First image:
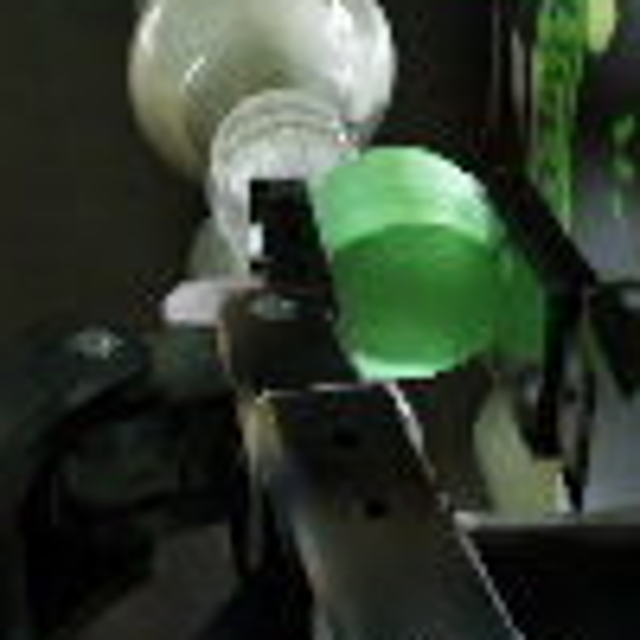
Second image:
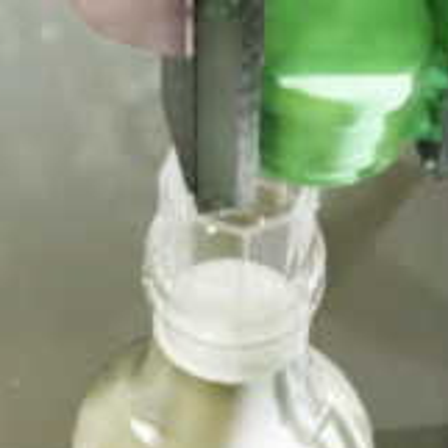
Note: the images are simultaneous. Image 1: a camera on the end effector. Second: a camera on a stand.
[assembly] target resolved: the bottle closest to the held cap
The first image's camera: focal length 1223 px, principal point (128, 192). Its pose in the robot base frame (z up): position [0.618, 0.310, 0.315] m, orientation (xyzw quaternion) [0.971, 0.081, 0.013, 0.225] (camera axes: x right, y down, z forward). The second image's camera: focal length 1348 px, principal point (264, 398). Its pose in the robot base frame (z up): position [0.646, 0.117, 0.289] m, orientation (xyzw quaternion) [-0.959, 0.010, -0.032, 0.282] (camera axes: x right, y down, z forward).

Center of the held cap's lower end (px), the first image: (385, 225)
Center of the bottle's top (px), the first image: (301, 244)
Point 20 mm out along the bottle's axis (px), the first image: (319, 320)
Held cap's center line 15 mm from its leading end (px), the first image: (404, 293)
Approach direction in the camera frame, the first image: [0.01, -0.44, 0.90]
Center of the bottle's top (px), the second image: (239, 174)
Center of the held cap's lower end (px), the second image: (314, 107)
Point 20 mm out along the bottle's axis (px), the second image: (247, 54)
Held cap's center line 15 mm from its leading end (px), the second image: (328, 25)
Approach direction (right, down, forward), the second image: [-0.06, 0.54, 0.84]
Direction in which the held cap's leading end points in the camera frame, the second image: [-0.08, 0.44, 0.90]
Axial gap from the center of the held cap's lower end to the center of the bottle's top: 5 mm
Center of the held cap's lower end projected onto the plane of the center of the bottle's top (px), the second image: (310, 133)
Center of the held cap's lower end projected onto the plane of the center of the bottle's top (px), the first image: (378, 209)
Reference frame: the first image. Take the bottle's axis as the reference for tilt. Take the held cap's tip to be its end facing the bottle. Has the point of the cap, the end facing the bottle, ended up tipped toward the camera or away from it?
Toward the camera
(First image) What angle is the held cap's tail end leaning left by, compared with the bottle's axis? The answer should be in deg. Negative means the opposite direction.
+2
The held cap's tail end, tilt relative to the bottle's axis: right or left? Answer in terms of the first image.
Left
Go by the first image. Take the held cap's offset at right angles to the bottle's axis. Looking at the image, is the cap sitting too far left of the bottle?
No
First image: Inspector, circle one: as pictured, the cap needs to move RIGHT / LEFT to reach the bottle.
Left
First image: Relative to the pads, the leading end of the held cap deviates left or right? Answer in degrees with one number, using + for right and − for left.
0
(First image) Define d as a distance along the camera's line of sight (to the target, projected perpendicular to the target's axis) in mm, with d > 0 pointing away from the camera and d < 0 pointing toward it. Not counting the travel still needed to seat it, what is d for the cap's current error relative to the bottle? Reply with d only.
-2
